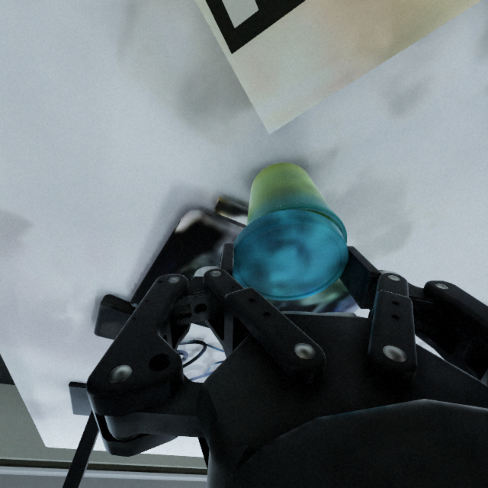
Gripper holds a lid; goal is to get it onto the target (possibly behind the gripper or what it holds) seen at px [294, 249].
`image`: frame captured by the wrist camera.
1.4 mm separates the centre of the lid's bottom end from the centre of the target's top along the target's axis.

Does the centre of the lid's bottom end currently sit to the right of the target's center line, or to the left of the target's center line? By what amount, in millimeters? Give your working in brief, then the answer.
Leading end at (287, 255), target at (294, 249)
Gap along the axis ≈ 1.4 mm
Pushed straight on, it lands at (286, 254)
Its miss has a component of 8.3 px to the left
Scale that way ≈ 1.56 px/mm
Offset = 8.3 / 1.56 = 5.3 mm
Final answer: 5.3 mm left
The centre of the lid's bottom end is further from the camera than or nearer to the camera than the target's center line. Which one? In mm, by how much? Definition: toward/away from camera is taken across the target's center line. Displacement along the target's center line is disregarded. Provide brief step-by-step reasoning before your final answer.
Leading end at (287, 255), target at (294, 249)
Gap along the axis ≈ 1.4 mm
Pushed straight on, it lands at (286, 254)
Its miss has a component of 3.4 px further from the camera
Scale that way ≈ 1.1 px/mm
Offset = 3.4 / 1.1 = 3.1 mm
Final answer: 3.1 mm further
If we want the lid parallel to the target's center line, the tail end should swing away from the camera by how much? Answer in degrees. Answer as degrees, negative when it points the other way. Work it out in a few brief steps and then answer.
Leading end at (287, 255)
10 mm back along its center line: (289, 266)
If it were straight, that would be at (289, 267)
The difference has a component of 0.1 px nearer to the camera
At about 1.08 px/mm, that's 0.1 / 1.08 = 0.1 mm
Its tail end leans asin(0.1 / 10) = 1° that way, so its leading end points further from the camera
Final answer: 1
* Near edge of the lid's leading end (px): (277, 211)
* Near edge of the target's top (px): (286, 207)
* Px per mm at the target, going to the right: 1.6
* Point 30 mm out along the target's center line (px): (302, 286)
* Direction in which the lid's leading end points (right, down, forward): [0.01, -0.66, 0.75]
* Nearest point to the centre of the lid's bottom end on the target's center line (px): (294, 250)
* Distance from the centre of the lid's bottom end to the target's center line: 6.1 mm
